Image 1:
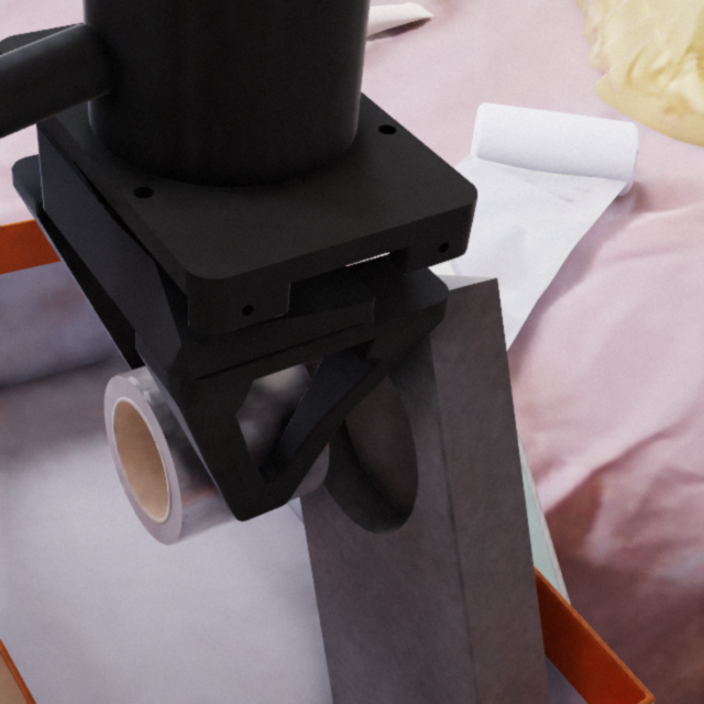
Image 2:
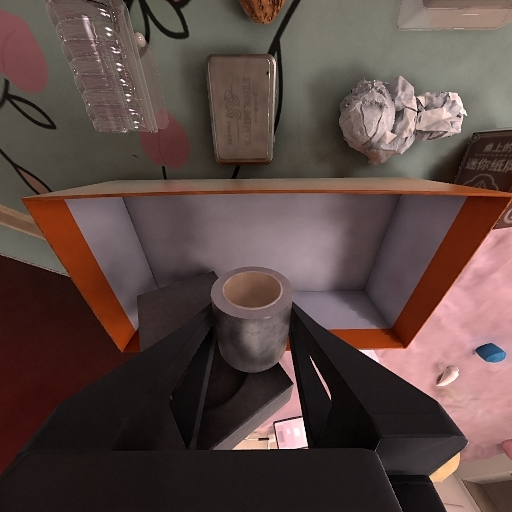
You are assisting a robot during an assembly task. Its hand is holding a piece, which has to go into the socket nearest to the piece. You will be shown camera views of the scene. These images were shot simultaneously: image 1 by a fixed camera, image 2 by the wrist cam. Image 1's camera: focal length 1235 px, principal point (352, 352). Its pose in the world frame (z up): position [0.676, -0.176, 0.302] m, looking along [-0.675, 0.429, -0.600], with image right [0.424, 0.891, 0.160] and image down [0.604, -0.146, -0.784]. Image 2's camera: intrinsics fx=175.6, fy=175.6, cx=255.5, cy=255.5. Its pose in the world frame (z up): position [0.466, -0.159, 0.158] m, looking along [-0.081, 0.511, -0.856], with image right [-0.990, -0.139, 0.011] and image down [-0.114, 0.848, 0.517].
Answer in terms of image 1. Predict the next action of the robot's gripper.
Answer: Tilt the piece's tail end 2° up in the image and 2° closer to the camera, pivoting on its leading end. Move the piece 11.7 mm down in the image and 27.1 mm closer to the camera. Then guide it straight in.

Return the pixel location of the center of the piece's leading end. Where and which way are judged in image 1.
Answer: (285, 411)

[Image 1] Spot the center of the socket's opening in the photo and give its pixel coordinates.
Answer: (356, 436)

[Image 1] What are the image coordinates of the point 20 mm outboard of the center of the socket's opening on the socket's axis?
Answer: (289, 458)

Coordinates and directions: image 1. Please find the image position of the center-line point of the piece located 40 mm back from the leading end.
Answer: (150, 457)

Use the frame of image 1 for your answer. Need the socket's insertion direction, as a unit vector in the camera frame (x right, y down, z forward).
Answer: [0.82, -0.23, 0.52]

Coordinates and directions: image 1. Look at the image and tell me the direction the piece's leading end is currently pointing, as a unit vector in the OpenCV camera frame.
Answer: [0.83, -0.27, 0.48]

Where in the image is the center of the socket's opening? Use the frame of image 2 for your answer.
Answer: (209, 359)

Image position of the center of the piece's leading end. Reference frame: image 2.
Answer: (252, 337)

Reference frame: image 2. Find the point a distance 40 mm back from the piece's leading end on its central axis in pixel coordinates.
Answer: (252, 291)

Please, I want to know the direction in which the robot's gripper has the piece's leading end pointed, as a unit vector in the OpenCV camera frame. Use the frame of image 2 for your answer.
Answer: [0.00, 0.88, 0.47]

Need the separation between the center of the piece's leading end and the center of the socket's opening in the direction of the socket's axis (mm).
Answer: 3.1 mm

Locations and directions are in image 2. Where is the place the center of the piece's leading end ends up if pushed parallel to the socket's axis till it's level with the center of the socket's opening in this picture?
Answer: (252, 340)

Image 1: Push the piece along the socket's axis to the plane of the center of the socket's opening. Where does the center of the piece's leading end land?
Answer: (295, 408)
